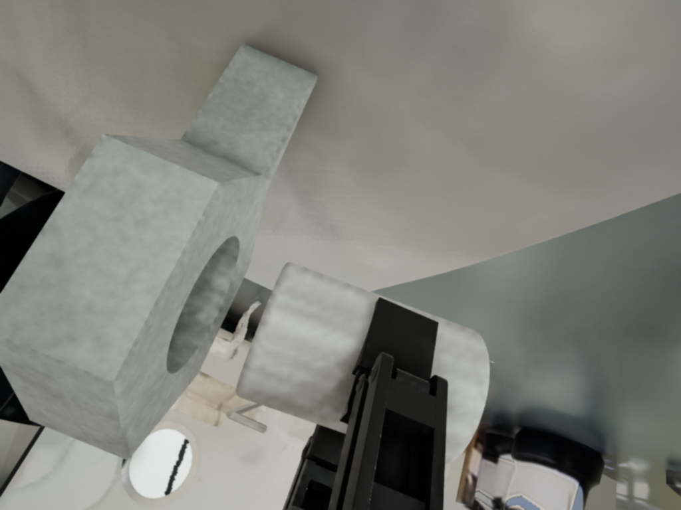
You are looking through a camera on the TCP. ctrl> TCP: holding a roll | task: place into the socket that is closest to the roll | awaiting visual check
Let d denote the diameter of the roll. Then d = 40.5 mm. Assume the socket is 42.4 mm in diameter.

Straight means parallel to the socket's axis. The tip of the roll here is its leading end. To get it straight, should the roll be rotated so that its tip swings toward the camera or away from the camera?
Away from the camera
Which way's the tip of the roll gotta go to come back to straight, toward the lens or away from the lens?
Away
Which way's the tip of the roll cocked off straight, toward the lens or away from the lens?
Toward
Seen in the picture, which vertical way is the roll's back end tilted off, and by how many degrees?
Up, 3°
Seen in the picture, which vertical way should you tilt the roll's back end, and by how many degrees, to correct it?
Down, 3°
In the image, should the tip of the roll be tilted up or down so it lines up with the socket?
up
